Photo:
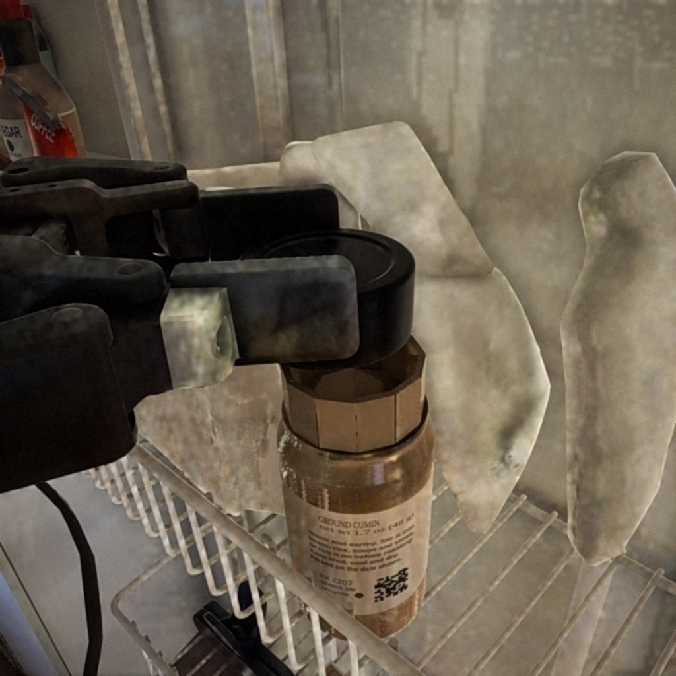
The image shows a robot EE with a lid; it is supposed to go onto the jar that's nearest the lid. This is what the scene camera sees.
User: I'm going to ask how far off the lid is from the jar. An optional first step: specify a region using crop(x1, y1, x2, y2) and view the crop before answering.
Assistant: crop(230, 180, 520, 470)
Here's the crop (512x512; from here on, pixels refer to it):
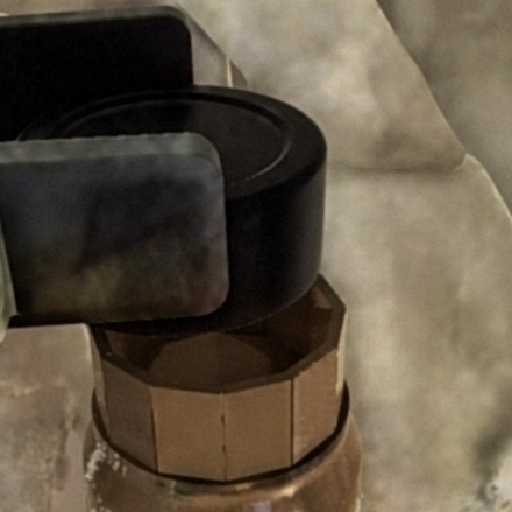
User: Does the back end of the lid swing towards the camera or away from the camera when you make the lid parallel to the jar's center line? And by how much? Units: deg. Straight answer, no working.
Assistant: Towards, 1°
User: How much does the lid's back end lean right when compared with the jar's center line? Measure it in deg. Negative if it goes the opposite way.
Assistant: 0
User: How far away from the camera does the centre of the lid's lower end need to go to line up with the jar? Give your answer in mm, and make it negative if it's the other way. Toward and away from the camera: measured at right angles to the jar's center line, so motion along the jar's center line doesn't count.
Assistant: -3.0
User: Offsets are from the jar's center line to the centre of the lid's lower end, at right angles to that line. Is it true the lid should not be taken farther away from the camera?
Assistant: Yes
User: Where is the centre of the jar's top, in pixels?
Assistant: (216, 312)
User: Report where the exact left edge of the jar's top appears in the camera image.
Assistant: (87, 318)
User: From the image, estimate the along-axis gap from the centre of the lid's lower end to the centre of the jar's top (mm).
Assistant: 8.8 mm
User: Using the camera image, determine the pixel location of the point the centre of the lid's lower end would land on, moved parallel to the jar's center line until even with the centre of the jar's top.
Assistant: (175, 303)
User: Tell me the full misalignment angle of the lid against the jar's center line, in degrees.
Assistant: 1°
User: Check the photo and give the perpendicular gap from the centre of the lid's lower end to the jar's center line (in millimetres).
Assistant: 6.9 mm
